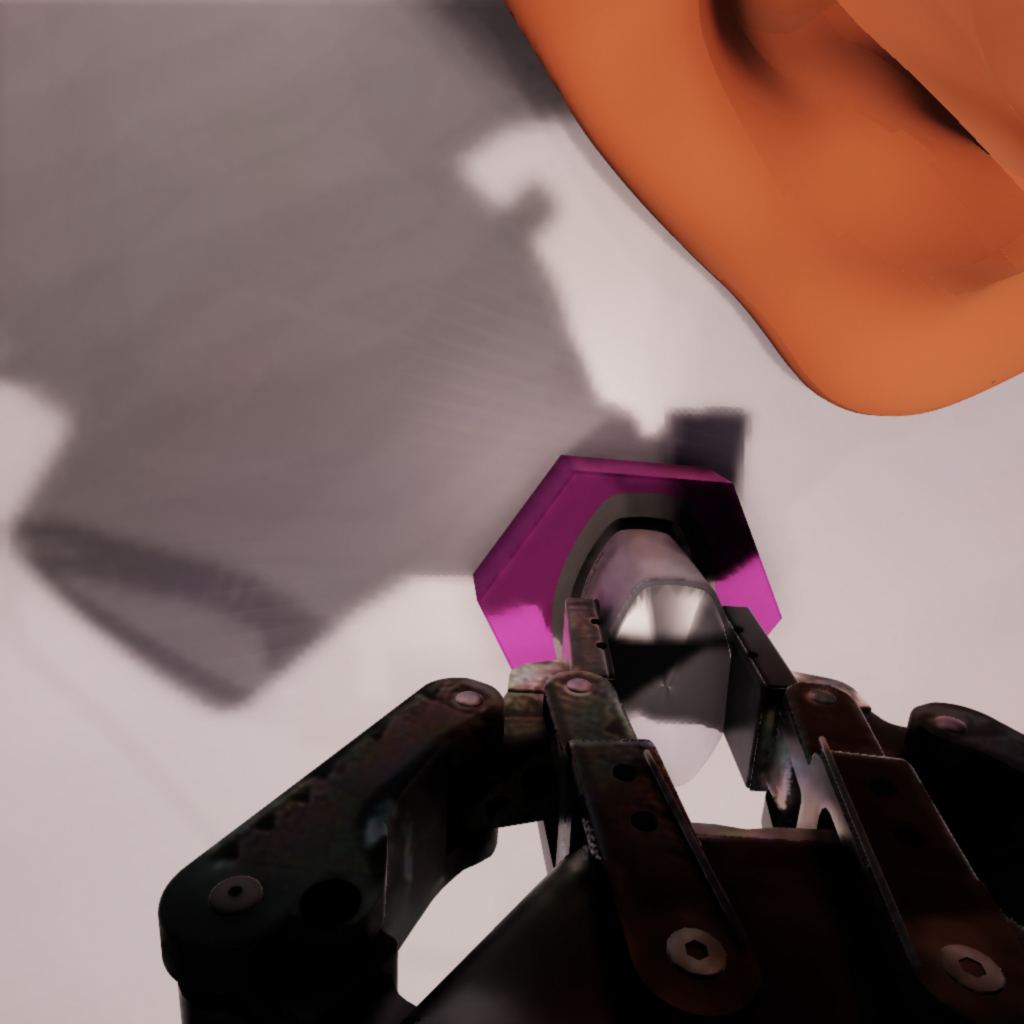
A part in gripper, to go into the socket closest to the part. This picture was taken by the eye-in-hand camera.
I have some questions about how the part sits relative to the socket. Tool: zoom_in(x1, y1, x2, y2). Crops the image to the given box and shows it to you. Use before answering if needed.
zoom_in(440, 380, 830, 770)
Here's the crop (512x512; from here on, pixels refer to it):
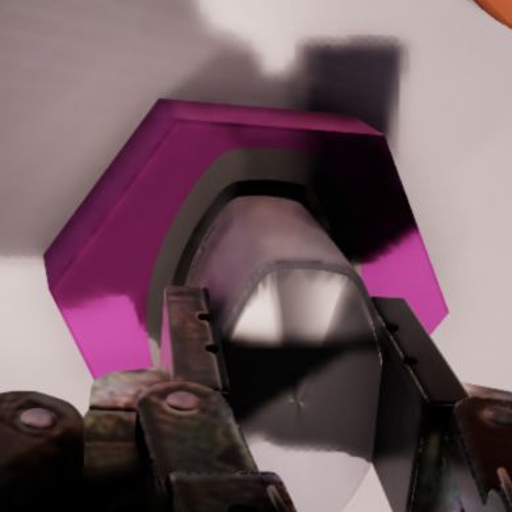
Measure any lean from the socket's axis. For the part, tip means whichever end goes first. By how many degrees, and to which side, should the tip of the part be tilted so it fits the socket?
7° to the left
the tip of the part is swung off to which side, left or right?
right
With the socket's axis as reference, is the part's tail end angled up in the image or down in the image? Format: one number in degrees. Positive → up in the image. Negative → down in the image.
5
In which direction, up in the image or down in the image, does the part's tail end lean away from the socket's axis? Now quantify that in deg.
up, 5°
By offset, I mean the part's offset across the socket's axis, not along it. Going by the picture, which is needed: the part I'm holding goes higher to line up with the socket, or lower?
lower
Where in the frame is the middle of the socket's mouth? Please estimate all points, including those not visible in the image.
(254, 302)
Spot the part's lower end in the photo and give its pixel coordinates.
(255, 310)
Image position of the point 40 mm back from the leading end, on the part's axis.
(290, 389)
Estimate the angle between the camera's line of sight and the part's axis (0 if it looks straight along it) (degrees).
20°
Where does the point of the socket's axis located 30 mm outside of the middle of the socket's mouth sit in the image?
(298, 368)
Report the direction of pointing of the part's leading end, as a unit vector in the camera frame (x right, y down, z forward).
[0.02, -0.18, 0.98]
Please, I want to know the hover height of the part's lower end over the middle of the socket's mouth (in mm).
7 mm
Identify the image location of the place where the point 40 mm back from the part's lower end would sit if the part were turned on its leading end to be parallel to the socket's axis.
(319, 409)
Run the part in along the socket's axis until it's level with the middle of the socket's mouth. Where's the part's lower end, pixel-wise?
(247, 297)
